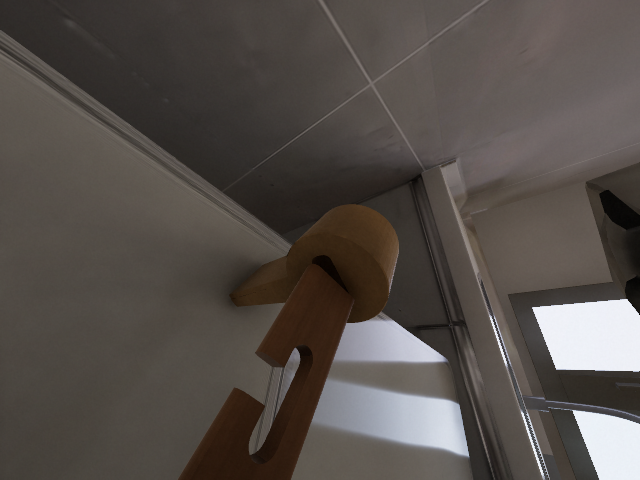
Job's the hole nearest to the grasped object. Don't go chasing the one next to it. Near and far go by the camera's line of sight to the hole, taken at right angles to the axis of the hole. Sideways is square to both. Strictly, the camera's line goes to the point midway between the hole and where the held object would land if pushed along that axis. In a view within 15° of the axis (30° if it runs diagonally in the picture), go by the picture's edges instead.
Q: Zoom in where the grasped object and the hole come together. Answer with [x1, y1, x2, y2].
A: [110, 110, 460, 460]
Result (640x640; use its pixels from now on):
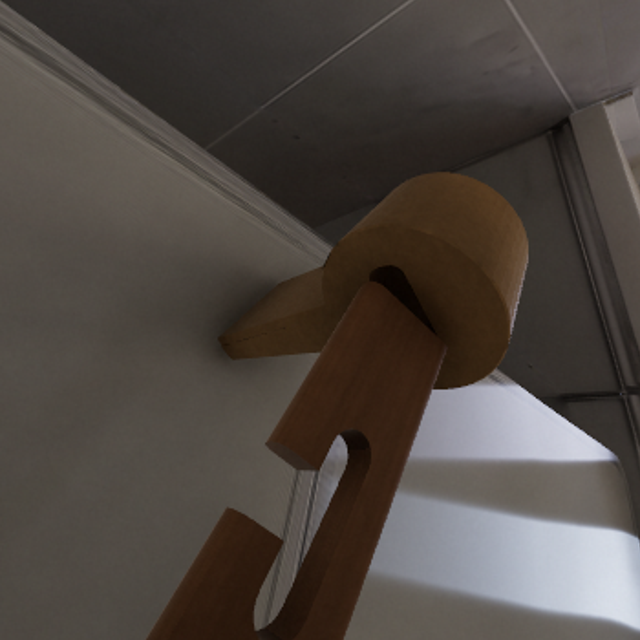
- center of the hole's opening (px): (406, 315)
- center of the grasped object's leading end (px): (404, 319)
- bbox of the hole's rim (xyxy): [369, 265, 443, 360]
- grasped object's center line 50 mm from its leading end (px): (298, 542)
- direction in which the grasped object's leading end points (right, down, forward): [0.39, -0.62, 0.68]
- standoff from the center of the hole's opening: 4 mm
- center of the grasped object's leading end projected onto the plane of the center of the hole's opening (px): (409, 310)

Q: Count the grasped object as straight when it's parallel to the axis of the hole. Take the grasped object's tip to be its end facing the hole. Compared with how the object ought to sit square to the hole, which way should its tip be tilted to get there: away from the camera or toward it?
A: Away from the camera

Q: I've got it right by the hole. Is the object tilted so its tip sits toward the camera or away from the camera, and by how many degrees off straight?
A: Tip toward the camera, 11°

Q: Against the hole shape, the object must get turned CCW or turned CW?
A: CW

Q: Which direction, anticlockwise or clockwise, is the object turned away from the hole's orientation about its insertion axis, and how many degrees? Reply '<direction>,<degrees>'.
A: anticlockwise,14

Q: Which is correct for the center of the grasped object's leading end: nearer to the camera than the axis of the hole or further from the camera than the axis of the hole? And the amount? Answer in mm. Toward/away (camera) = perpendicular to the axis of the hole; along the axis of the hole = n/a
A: nearer, 2 mm
